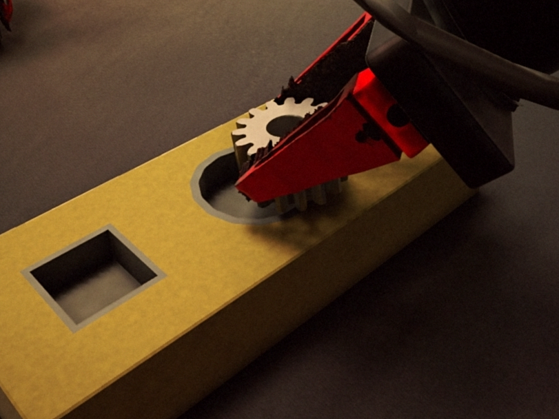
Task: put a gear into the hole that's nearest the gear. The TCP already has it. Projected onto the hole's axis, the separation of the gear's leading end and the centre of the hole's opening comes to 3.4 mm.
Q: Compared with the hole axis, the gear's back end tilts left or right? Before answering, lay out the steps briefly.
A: Leading end at [294, 178]
20 mm back along its center line: [288, 137]
If it were straight, that would be at [295, 137]
The difference has a component of 7.6 px left
At about 2.63 px/mm, that's 7.6 / 2.63 = 2.9 mm
Its back end leans asin(2.9 / 20) = 8° that way, so its leading end points right
Final answer: Left
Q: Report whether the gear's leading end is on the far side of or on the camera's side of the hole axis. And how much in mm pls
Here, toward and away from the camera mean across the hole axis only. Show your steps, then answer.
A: Leading end at [294, 178], hole at [254, 181]
Gap along the axis ≈ 3.4 mm
Pushed straight in, it lands at [294, 185]
Its miss has a component of 3.9 px towards the camera
Scale that way ≈ 1.56 px/mm
Offset = 3.9 / 1.56 = 2.5 mm
Final answer: Camera's side, 2.5 mm
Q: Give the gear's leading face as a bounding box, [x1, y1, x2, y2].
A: [242, 148, 348, 213]
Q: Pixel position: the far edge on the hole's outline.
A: [255, 148]
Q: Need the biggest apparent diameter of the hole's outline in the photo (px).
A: 111 px
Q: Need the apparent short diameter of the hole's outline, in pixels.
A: 70 px
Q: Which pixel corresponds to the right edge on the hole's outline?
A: [310, 181]
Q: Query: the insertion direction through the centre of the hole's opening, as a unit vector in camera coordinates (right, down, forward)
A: [0.01, 0.79, 0.61]
